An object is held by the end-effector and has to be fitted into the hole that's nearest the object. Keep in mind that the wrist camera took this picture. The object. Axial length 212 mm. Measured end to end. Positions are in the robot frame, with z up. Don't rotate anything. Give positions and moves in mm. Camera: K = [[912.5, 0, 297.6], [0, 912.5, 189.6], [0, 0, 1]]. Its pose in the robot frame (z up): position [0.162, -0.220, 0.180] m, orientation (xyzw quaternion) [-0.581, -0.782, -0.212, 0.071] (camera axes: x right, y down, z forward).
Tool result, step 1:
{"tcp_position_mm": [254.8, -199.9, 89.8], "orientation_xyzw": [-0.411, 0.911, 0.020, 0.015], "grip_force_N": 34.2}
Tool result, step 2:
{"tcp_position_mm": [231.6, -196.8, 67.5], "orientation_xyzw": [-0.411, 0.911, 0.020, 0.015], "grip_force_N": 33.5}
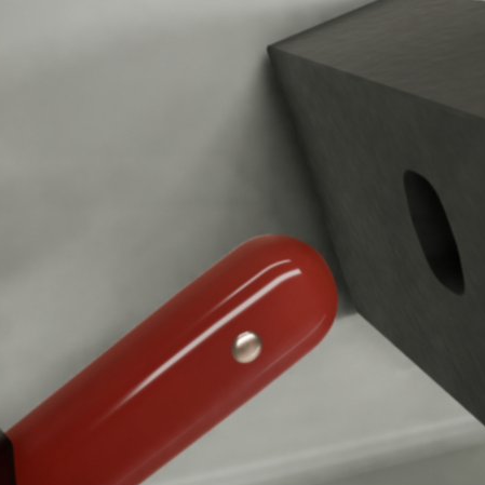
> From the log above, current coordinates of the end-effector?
[231.6, -196.8, 67.5]
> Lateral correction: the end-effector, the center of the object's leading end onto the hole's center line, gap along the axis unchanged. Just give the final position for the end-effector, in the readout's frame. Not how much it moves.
[235.8, -193.4, 64.8]
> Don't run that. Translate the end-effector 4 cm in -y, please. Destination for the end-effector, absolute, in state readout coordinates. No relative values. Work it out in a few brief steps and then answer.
Now at [231.6, -196.8, 67.5]
Move by [0.0, -40.0, 0.0]
x: 231.6 + 0.0 = 231.6
y: -196.8 - 40.0 = -236.8
z: 67.5 + 0.0 = 67.5
=> [231.6, -236.8, 67.5]
